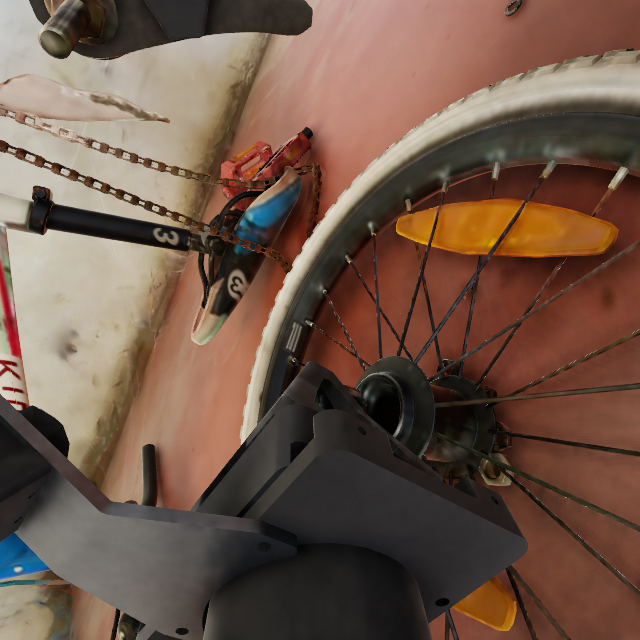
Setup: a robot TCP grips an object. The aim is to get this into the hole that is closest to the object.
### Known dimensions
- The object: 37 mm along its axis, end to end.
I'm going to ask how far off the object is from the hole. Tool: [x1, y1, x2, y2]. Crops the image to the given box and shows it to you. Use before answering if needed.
[300, 340, 440, 480]
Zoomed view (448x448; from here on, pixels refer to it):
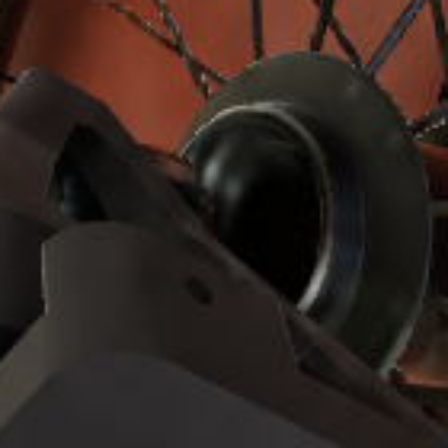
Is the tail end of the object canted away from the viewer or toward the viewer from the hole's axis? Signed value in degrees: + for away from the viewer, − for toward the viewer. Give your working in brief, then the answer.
Leading end at (163, 224)
20 mm back along its center line: (74, 207)
If it were straight, that would be at (65, 205)
The difference has a component of 8.5 px toward the viewer
At about 3.88 px/mm, that's 8.5 / 3.88 = 2.2 mm
Its tail end leans asin(2.2 / 20) = 6° that way, so its leading end points away from the viewer
So: -6
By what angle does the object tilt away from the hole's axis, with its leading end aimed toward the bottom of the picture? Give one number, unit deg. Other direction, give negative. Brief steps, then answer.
Leading end at (163, 224)
20 mm back along its center line: (74, 207)
If it were straight, that would be at (65, 205)
The difference has a component of 0.3 px toward the bottom of the picture
At about 6.71 px/mm, that's 0.3 / 6.71 = 0.0 mm
Its tail end leans asin(0.0 / 20) = 0° that way
So: 0
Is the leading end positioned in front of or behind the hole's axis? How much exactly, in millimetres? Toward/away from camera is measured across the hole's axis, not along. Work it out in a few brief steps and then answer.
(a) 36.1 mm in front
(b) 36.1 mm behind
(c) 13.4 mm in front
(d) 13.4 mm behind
Leading end at (163, 224), hole at (235, 226)
Gap along the axis ≈ 2.9 mm
Pushed straight in, it lands at (177, 226)
Its miss has a component of 57.3 px away from the viewer
Scale that way ≈ 4.28 px/mm
Offset = 57.3 / 4.28 = 13.4 mm
So: d
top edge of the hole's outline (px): (252, 116)
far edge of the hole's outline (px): (164, 213)
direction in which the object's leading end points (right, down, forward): [0.73, 0.27, 0.63]
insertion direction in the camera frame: [0.80, 0.27, 0.54]
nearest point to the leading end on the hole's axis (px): (221, 223)
